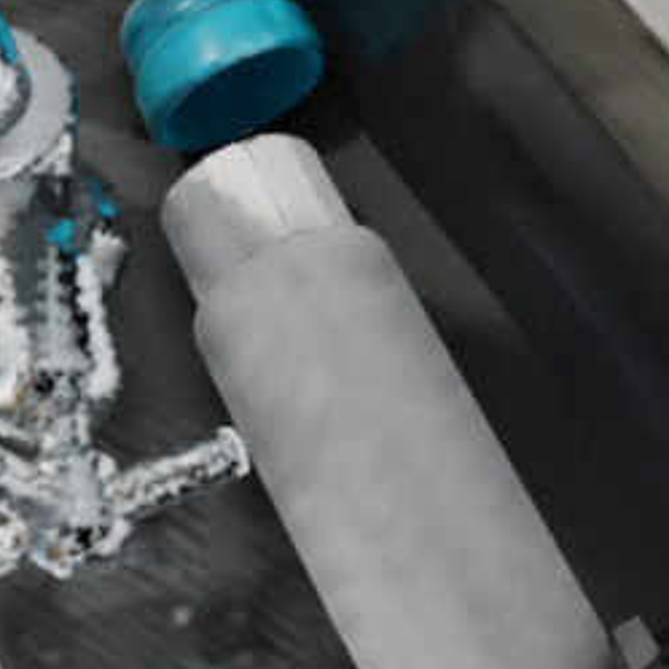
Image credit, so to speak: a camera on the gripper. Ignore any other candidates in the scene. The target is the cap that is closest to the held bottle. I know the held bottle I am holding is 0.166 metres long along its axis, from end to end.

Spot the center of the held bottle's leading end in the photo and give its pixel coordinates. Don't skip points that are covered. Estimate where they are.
[238, 189]
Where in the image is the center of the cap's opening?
[242, 98]
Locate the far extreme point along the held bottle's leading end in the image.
[258, 224]
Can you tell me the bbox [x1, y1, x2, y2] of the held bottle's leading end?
[159, 133, 314, 240]
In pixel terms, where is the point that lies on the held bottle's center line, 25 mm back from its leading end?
[291, 292]
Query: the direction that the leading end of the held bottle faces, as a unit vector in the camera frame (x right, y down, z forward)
[-0.47, -0.85, 0.25]
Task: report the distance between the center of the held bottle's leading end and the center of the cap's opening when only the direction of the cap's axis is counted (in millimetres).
17
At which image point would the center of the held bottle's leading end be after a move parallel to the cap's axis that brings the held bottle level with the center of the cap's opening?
[202, 120]
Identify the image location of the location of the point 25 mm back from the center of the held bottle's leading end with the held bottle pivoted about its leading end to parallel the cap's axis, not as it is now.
[295, 299]
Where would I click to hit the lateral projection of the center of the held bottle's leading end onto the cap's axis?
[279, 167]
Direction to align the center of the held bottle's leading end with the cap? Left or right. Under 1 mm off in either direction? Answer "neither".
right
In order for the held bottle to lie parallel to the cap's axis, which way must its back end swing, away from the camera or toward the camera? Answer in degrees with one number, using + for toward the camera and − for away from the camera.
-12
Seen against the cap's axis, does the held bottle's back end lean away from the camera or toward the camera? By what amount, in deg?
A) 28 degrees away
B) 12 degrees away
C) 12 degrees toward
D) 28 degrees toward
C
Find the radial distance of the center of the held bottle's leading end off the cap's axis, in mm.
9
